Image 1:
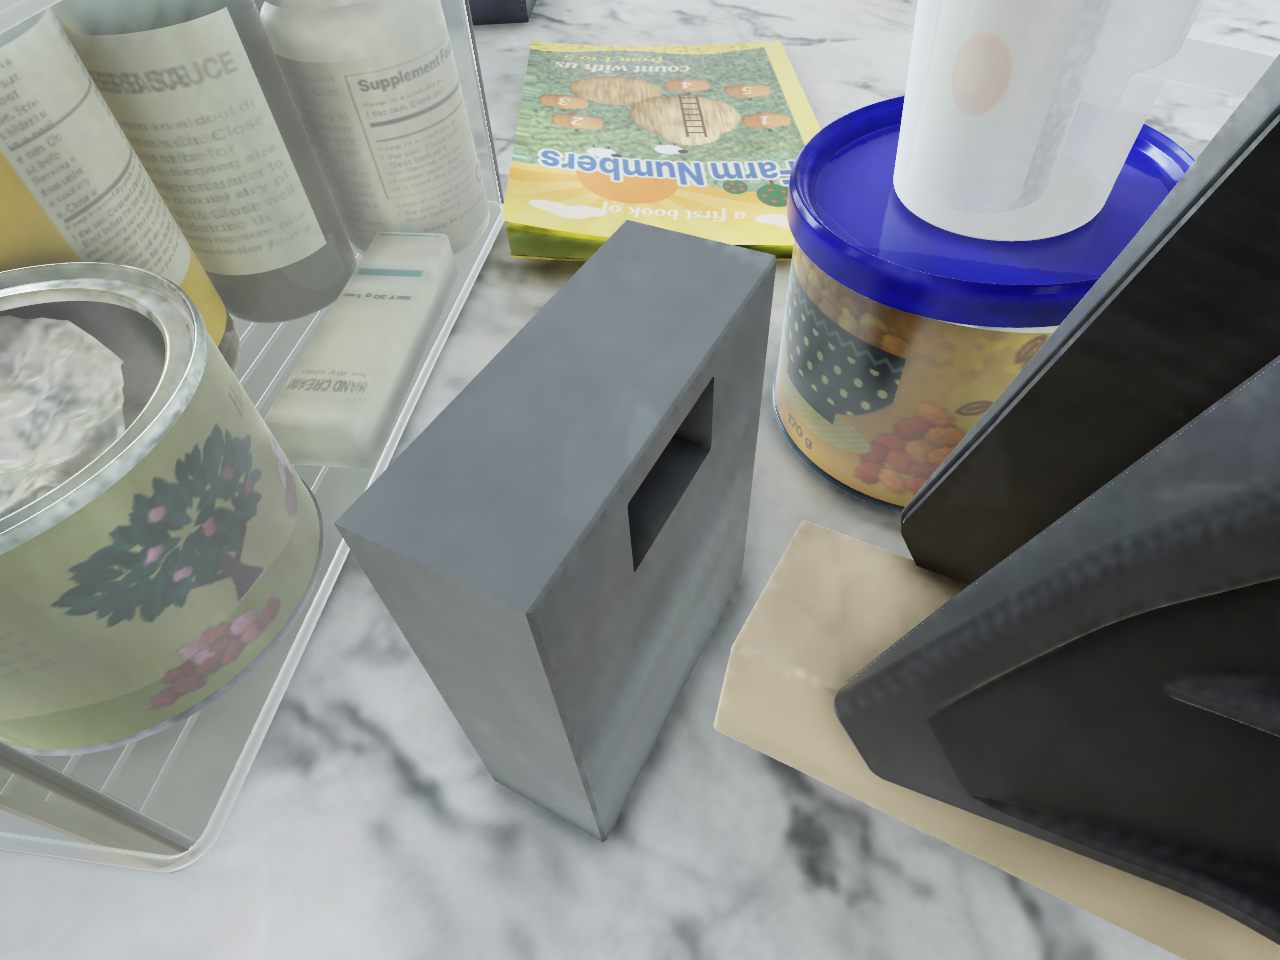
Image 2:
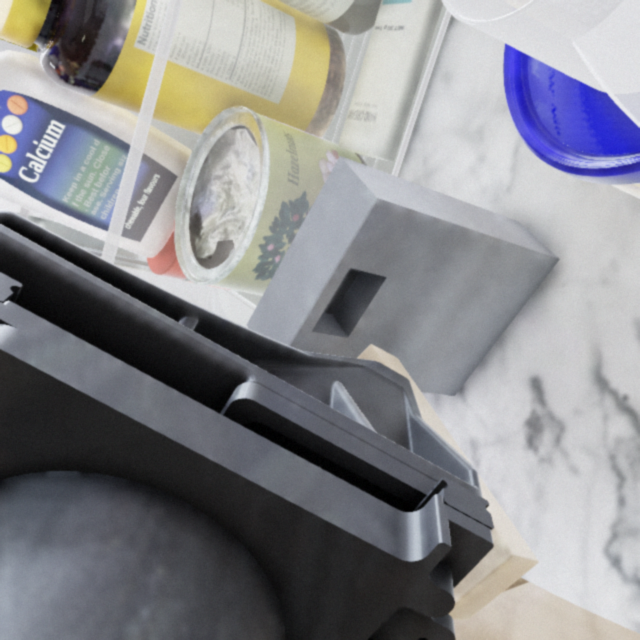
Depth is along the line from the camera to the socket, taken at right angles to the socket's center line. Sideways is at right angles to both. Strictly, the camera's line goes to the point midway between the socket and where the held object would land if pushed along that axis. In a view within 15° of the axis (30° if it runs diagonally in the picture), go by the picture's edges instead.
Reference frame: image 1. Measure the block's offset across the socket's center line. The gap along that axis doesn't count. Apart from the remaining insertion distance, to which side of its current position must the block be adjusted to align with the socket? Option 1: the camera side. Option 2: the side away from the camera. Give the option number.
2
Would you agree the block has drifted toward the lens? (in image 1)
Yes
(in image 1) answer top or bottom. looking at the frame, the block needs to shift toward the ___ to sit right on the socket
top
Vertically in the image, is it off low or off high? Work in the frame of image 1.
Low
